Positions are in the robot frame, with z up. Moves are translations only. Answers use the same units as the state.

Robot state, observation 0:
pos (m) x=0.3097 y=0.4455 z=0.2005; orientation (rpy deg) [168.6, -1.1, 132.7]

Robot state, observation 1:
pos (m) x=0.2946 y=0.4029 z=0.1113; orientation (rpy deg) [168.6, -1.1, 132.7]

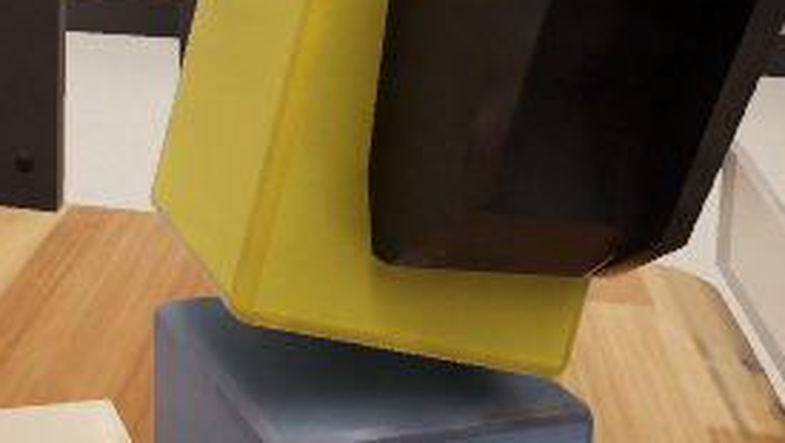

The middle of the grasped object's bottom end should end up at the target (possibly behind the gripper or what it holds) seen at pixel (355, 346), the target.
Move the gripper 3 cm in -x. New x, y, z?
x=0.2646 y=0.4029 z=0.1113

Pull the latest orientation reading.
[168.6, -1.1, 132.7]

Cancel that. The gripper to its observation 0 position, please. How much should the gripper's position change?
x=0.0151 y=0.0426 z=0.0892

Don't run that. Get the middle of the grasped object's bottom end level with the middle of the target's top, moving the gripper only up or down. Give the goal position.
x=0.2946 y=0.4029 z=0.1057
